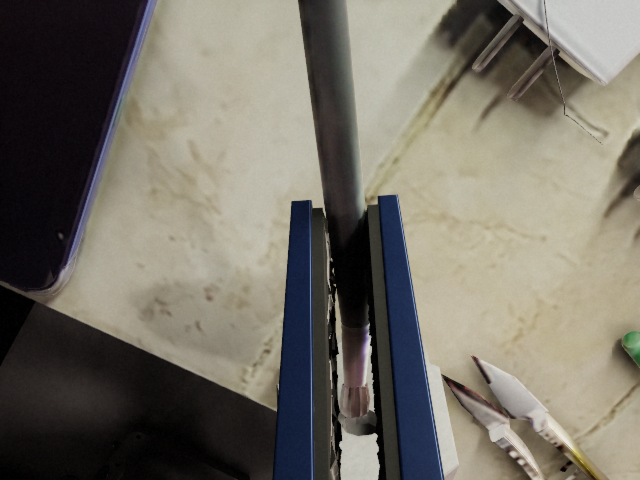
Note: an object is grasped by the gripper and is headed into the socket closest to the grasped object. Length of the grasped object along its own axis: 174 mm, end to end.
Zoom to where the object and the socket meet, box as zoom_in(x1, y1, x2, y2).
zoom_in(290, 350, 410, 470)
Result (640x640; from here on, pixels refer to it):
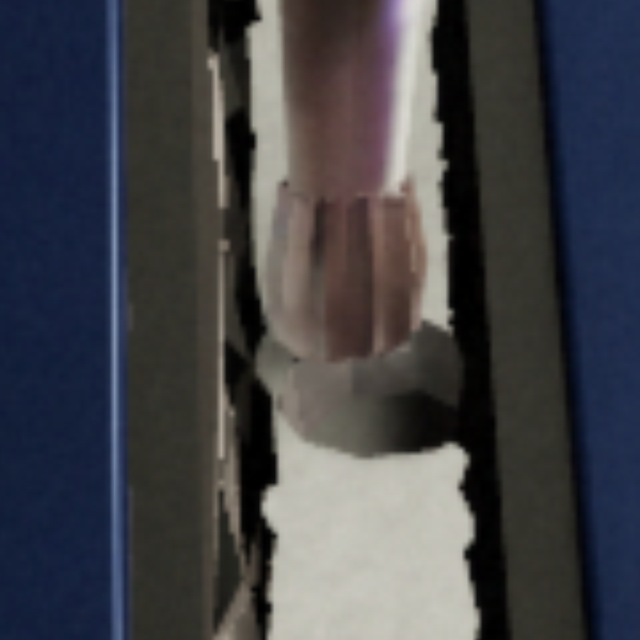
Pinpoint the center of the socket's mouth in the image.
(389, 385)
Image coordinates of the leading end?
(348, 348)
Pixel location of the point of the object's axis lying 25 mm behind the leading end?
(330, 82)
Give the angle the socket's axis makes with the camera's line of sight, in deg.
17°
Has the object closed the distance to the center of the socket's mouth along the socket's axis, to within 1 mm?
Yes
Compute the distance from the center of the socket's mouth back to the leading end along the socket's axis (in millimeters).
0.4 mm
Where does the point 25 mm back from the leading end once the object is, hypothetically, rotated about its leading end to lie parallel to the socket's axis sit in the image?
(327, 174)
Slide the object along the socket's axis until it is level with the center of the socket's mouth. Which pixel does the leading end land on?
(348, 351)
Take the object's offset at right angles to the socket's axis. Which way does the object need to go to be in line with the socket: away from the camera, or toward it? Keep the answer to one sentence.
It needs to go toward the camera.
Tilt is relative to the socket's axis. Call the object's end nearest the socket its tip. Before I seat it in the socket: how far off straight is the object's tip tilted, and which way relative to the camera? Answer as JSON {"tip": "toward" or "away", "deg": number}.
{"tip": "toward", "deg": 10}
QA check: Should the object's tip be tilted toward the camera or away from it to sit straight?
The tip should be tilted 10° away from the camera.
